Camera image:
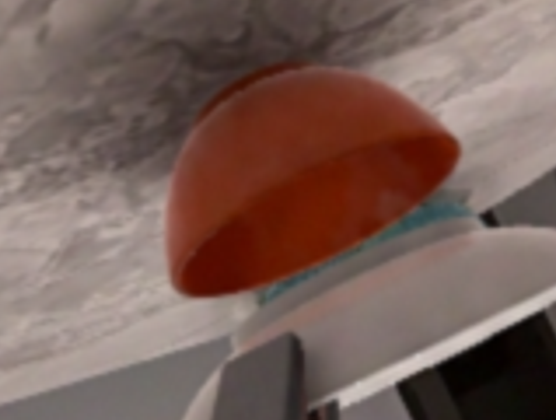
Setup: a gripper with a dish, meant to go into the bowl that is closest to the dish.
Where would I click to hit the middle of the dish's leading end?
[356, 284]
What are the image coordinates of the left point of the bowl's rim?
[187, 293]
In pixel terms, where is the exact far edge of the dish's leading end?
[365, 302]
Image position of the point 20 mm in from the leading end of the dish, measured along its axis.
[384, 341]
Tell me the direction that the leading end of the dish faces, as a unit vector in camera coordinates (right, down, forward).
[-0.41, -0.89, 0.19]
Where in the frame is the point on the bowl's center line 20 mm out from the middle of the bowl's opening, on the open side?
[345, 274]
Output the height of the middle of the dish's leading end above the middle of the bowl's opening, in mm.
28.7
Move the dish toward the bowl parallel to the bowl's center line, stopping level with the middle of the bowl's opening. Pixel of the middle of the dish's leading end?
[318, 207]
